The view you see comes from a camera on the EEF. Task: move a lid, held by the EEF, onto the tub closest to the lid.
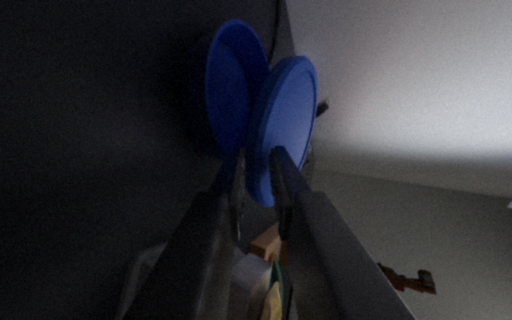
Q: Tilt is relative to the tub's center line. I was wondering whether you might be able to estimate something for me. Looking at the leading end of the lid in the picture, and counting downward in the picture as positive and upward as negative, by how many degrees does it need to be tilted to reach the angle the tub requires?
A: +7°
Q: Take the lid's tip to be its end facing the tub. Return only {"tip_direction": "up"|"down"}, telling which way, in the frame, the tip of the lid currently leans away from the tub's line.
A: {"tip_direction": "up"}
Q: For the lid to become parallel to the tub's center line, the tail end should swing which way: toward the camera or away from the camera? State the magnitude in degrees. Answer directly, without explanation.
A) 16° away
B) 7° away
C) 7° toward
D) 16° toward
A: B
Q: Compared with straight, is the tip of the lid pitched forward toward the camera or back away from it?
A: The tip is pitched back away from the camera.
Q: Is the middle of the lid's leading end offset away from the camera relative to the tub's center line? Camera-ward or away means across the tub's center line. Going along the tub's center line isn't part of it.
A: yes
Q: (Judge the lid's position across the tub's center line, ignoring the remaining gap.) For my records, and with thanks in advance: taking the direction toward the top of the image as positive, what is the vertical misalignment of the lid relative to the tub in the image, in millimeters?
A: -21.7 mm
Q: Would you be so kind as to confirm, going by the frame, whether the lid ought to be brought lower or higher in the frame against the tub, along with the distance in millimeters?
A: Higher, 21.7 mm
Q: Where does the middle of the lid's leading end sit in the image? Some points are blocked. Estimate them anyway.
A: (284, 137)
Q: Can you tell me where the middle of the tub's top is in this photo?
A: (251, 104)
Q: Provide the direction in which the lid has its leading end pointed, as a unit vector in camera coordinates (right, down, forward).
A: [-0.83, -0.27, 0.48]
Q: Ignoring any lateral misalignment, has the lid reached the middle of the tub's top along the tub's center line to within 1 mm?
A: no
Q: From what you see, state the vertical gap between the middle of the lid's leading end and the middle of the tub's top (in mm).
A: 24.8 mm
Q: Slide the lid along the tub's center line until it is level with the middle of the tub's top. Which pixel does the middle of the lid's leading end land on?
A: (253, 134)
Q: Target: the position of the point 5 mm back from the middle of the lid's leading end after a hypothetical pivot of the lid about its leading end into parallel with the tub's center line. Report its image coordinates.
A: (291, 137)
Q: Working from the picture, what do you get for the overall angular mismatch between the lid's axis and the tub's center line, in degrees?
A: 10°
